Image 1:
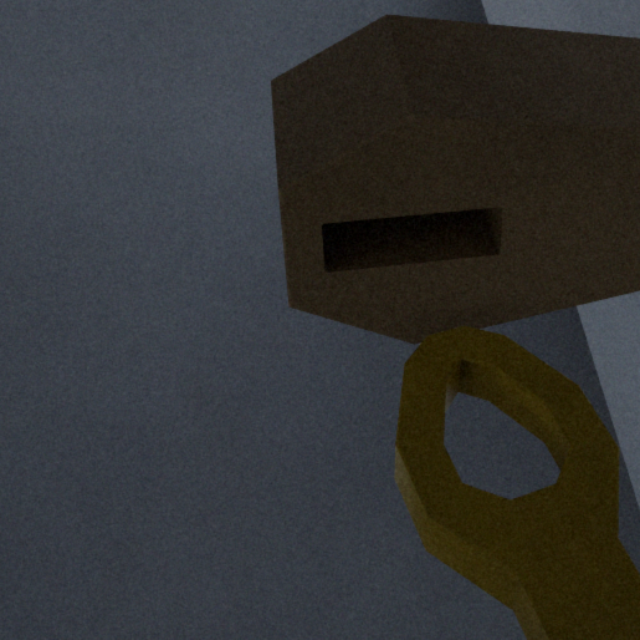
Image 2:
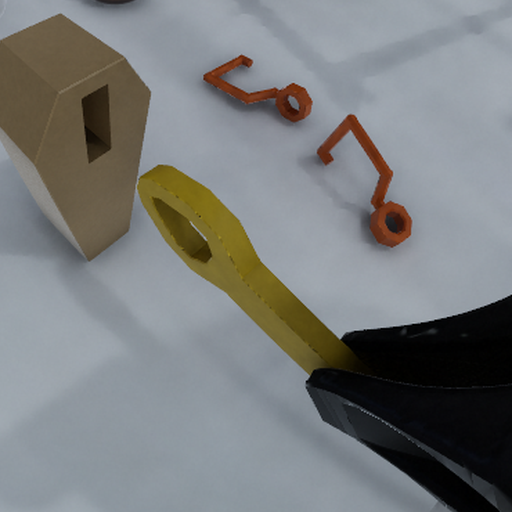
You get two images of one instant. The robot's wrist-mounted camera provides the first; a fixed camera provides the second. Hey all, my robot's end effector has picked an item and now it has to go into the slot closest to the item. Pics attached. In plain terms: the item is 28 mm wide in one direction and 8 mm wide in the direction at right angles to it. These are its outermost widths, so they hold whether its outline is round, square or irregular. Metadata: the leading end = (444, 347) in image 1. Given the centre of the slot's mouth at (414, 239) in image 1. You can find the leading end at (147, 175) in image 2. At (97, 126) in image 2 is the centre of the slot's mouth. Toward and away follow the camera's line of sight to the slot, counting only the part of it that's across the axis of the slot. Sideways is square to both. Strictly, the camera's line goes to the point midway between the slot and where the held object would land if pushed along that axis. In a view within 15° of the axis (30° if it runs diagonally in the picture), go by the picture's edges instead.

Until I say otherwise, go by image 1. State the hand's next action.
Swing the item's back end 11.6 deg left and 5.2 deg closer to the camera, pivoting on its leading end. Shift the item 1.7 mm closer to the camera. Then slide it straight in.
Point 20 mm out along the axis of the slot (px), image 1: (432, 318)
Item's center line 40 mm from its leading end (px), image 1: (562, 567)
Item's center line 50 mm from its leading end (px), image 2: (265, 300)
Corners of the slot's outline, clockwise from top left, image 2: (81, 98), (108, 83), (111, 149), (88, 164)
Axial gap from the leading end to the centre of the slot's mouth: 25.0 mm
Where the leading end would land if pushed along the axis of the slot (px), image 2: (94, 130)
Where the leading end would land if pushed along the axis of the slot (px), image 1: (420, 246)
